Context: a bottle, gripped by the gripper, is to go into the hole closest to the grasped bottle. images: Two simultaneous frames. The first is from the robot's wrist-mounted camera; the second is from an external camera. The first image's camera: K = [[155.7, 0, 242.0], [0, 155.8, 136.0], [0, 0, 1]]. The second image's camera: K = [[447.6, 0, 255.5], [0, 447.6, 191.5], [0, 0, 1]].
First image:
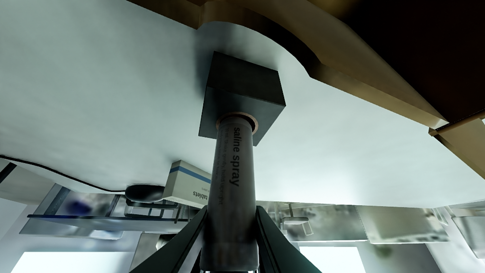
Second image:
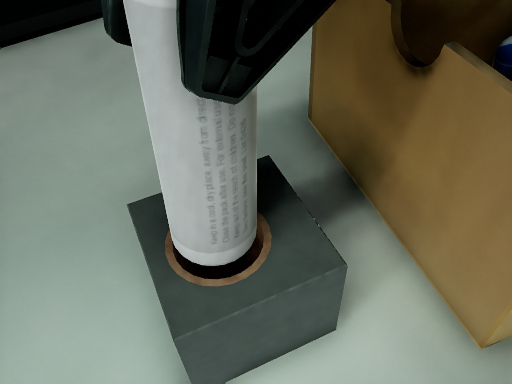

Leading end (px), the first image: (235, 127)
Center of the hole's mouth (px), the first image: (237, 126)
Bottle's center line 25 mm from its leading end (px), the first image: (234, 153)
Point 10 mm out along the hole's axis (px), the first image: (236, 136)
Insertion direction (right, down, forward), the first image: [0.00, -0.81, 0.59]
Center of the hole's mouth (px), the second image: (218, 239)
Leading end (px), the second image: (214, 234)
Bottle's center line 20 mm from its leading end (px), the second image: (210, 191)
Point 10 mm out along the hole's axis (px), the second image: (214, 220)
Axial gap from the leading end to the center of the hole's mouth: 1.2 mm
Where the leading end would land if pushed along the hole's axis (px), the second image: (215, 236)
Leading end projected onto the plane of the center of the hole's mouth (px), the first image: (235, 126)
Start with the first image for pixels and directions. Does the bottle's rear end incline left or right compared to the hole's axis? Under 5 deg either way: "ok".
ok
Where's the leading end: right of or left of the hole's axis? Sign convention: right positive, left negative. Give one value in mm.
-1.6
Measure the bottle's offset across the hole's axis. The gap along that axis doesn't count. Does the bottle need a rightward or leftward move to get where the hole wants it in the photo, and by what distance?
Rightward, 1.6 mm
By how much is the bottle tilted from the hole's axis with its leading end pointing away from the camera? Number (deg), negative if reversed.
+3.8
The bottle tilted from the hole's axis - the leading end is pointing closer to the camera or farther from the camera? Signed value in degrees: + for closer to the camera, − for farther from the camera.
-3.8
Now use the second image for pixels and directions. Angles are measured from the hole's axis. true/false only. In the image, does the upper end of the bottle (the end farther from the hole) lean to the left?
false
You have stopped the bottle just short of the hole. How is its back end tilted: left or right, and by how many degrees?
Right, 3.3°
